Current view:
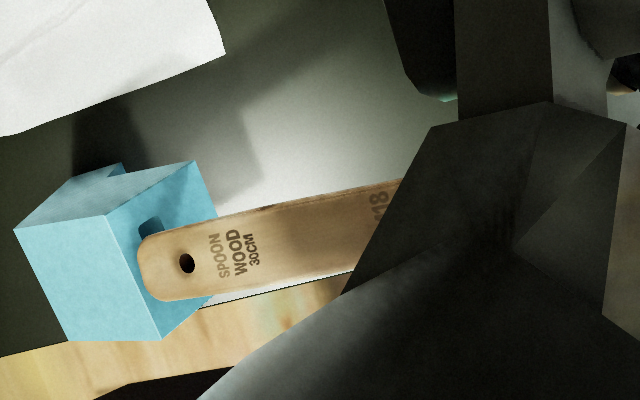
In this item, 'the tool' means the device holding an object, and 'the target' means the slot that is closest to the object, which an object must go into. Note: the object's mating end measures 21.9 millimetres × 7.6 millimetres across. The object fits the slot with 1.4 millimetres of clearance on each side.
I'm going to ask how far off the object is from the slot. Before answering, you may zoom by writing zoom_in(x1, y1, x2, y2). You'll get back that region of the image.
zoom_in(0, 70, 330, 400)
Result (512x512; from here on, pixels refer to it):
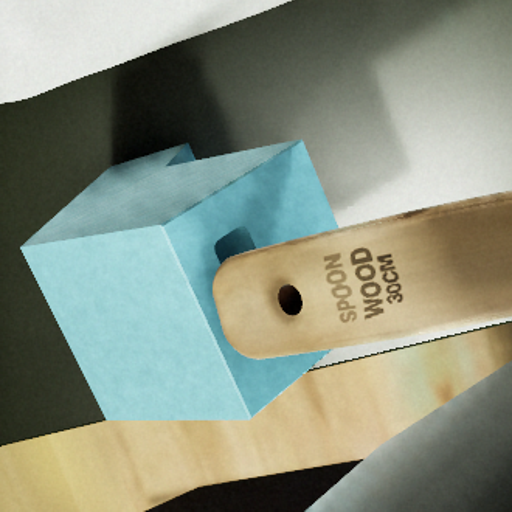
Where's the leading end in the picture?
(227, 310)
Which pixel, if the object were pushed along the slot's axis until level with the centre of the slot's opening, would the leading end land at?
(220, 311)
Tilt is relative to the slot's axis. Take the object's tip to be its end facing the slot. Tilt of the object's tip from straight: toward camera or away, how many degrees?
Toward, 2°
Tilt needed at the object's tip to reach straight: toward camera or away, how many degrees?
Away, 2°
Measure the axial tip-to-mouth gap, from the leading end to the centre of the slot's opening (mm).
2
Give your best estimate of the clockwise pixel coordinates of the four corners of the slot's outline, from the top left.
(211, 244), (244, 222), (289, 324), (258, 348)
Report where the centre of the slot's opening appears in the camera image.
(251, 285)
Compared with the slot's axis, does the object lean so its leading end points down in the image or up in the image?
down
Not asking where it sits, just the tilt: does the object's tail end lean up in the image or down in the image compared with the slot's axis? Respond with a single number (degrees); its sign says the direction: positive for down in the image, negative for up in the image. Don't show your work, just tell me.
-5
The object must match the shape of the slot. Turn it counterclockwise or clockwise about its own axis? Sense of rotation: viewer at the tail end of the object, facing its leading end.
counterclockwise
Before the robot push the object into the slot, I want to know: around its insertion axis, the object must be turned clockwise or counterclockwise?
Counterclockwise
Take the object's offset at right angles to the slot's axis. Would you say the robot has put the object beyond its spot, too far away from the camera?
No
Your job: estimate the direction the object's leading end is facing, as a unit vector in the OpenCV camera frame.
[-0.81, 0.19, 0.56]
